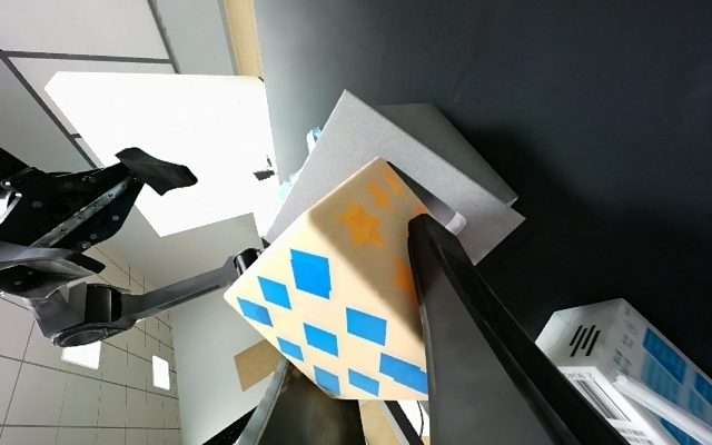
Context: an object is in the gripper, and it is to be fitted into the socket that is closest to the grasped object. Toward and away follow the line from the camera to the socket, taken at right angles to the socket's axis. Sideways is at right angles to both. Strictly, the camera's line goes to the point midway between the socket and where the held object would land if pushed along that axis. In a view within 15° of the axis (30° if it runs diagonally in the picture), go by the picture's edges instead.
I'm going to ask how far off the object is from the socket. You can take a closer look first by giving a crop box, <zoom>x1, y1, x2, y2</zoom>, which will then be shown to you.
<zoom>240, 110, 520, 390</zoom>
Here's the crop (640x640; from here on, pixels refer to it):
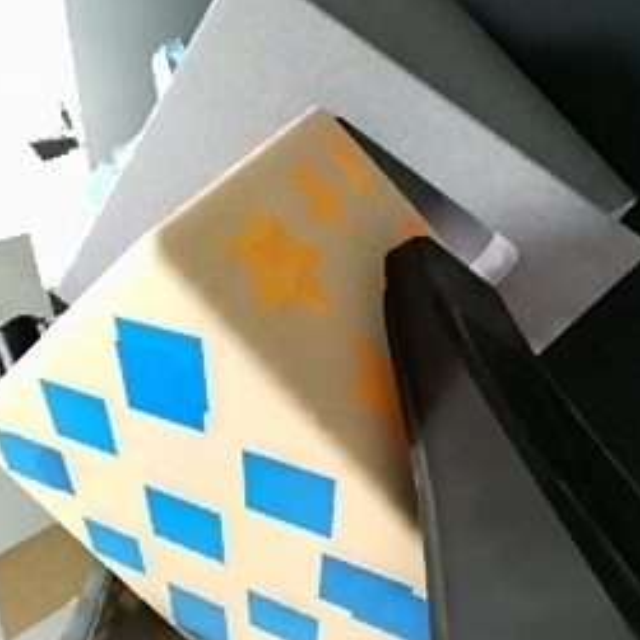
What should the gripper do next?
Tilt the object's back end 16° closer to the camera, pivoting on its leading end. Twist it 13° counterclockwise, as seen from its back end. Move the object 4.5 mm right and 1.2 mm farther from the camera. Then push it straight in.
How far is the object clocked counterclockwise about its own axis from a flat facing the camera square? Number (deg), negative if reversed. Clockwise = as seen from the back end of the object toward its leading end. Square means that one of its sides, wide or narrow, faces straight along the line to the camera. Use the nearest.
-23
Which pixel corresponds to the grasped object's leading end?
(317, 286)
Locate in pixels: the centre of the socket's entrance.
(345, 271)
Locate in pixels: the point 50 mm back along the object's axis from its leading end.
(212, 479)
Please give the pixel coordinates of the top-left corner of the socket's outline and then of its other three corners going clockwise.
(322, 103), (527, 252), (365, 418), (196, 286)
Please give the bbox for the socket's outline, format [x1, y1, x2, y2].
[196, 103, 527, 418]
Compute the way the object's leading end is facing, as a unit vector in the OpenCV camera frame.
[0.37, -0.46, 0.81]
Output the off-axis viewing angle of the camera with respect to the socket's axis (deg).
16°
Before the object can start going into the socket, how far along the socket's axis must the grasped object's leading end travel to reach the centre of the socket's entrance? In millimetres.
23.7 mm
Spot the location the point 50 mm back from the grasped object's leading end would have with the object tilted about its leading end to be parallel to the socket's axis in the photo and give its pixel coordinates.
(252, 409)
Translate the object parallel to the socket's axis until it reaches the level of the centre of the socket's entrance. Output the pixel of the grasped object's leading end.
(331, 260)
